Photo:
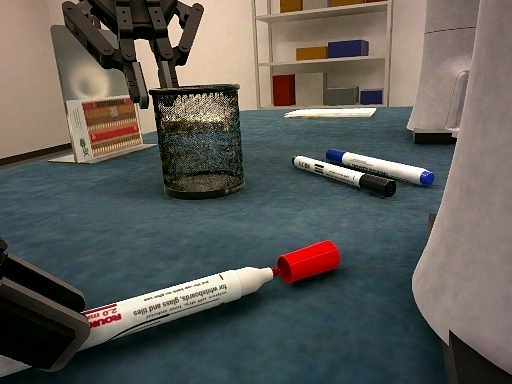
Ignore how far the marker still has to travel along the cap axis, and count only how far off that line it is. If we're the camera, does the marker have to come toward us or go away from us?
away from us
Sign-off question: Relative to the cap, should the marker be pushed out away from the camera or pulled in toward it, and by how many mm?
Out away from the camera, 2 mm
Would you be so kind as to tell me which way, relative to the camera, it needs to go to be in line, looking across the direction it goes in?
Away from the camera
